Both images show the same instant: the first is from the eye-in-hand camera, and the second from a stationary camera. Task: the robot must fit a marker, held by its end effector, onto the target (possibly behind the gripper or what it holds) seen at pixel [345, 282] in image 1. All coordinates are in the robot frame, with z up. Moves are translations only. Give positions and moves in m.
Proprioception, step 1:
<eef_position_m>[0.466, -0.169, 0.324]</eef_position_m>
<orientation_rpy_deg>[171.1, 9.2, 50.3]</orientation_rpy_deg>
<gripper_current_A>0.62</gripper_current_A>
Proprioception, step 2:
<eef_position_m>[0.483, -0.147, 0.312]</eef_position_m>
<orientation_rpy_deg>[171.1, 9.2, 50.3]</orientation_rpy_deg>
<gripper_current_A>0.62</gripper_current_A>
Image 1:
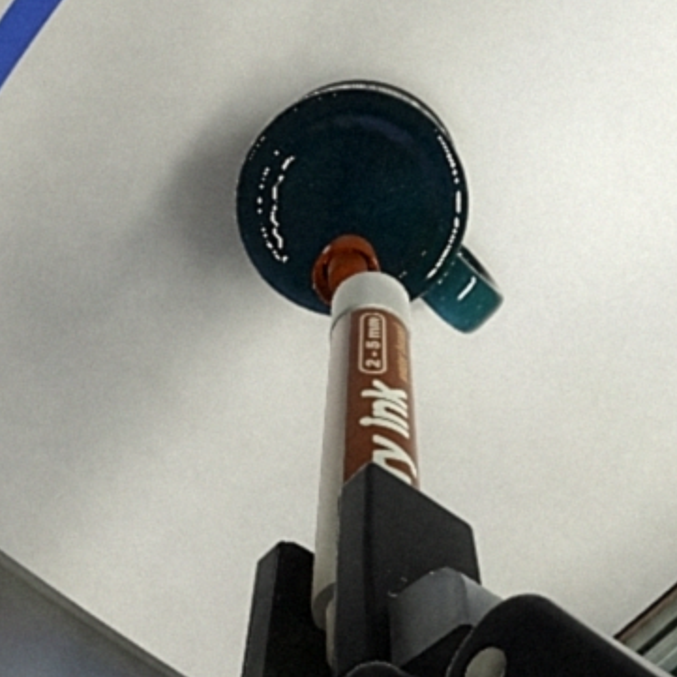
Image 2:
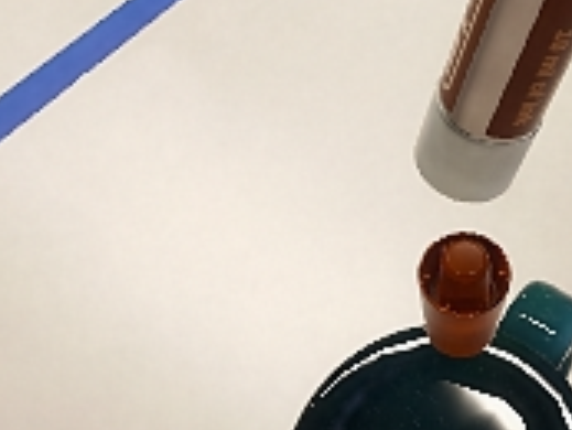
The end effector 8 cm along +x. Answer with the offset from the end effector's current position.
[0.080, 0.000, 0.000]

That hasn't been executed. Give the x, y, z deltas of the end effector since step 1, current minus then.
[0.017, 0.022, -0.012]
